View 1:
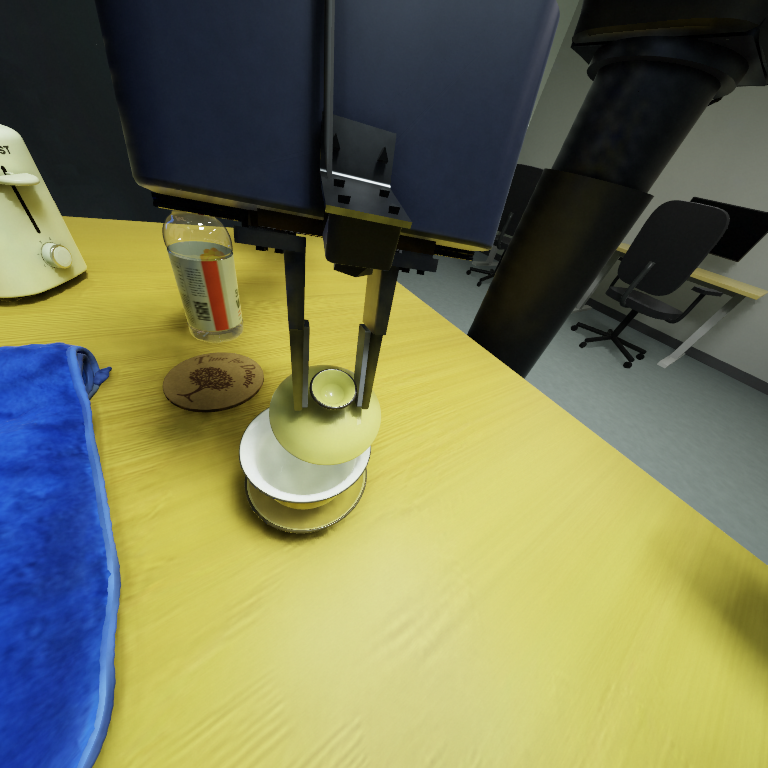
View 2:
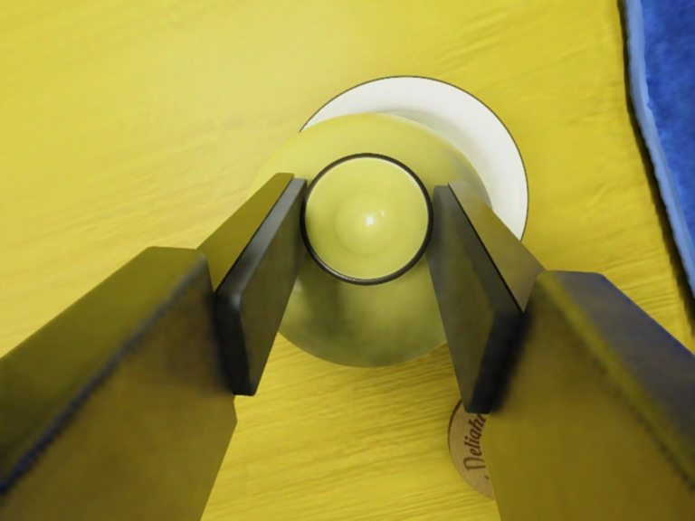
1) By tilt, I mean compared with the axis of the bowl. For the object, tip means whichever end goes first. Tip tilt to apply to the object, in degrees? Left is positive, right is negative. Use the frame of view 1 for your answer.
-3°

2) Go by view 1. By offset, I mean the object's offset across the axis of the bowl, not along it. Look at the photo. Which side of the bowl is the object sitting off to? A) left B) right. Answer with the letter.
B

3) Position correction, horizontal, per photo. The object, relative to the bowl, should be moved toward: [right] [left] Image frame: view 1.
Left

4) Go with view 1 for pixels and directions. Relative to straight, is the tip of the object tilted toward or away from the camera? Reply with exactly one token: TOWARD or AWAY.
AWAY

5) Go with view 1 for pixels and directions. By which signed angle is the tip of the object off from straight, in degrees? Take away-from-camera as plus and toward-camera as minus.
+17°

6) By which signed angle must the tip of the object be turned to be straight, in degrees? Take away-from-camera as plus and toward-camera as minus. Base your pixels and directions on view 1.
-17°

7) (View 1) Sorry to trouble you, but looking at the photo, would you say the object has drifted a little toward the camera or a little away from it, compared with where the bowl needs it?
away

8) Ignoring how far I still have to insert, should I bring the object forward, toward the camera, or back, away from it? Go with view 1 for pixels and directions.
I should bring it forward.

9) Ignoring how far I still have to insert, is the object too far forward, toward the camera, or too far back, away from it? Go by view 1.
It's too far back.
